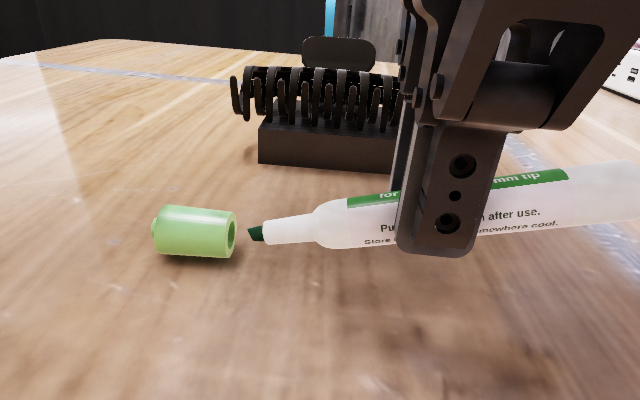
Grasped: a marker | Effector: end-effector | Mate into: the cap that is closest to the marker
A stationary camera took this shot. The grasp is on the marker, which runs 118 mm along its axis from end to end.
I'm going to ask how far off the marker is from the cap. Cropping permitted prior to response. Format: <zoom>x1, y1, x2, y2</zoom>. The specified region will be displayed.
<zoom>190, 180, 340, 330</zoom>
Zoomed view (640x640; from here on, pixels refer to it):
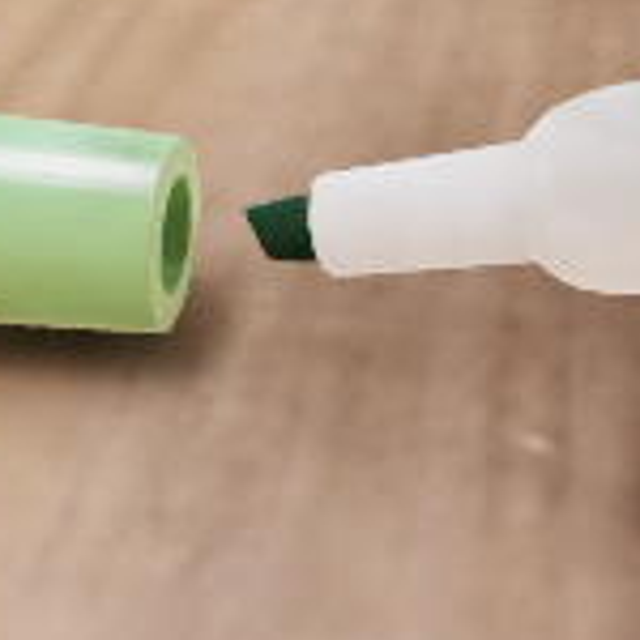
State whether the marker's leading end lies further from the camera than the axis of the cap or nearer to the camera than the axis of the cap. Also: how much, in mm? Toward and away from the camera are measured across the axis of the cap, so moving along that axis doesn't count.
nearer, 2 mm
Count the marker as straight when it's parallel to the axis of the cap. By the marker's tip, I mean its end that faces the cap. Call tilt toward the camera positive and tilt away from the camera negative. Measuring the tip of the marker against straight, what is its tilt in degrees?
-8°
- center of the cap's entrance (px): (175,234)
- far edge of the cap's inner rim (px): (189,235)
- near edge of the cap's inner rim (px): (161,233)
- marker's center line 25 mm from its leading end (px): (554,188)
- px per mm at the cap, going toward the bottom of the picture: 12.6
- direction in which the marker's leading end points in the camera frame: [-0.98, 0.13, 0.14]
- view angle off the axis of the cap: 77°
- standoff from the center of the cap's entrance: 6 mm
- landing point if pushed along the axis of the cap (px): (172,219)
